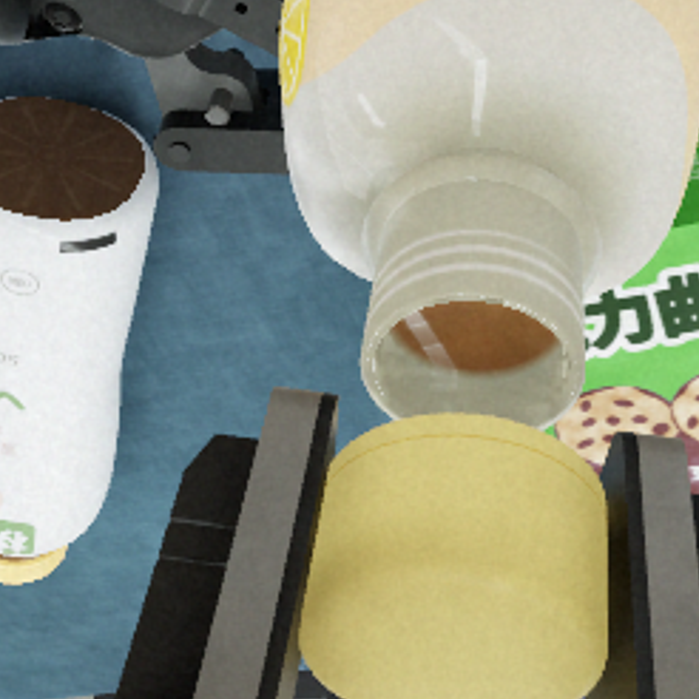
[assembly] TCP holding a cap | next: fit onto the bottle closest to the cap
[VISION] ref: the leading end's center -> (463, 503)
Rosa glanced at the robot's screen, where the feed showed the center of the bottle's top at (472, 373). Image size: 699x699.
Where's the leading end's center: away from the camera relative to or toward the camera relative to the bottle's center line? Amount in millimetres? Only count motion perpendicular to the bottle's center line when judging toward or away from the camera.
Away, 5 mm

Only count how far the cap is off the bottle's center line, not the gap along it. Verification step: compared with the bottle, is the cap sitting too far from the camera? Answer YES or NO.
YES
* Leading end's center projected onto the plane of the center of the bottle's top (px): (470, 401)
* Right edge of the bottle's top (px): (585, 381)
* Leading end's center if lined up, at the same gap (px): (465, 475)
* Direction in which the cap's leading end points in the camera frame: [0.05, -0.68, 0.73]
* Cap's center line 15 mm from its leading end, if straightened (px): (455, 628)
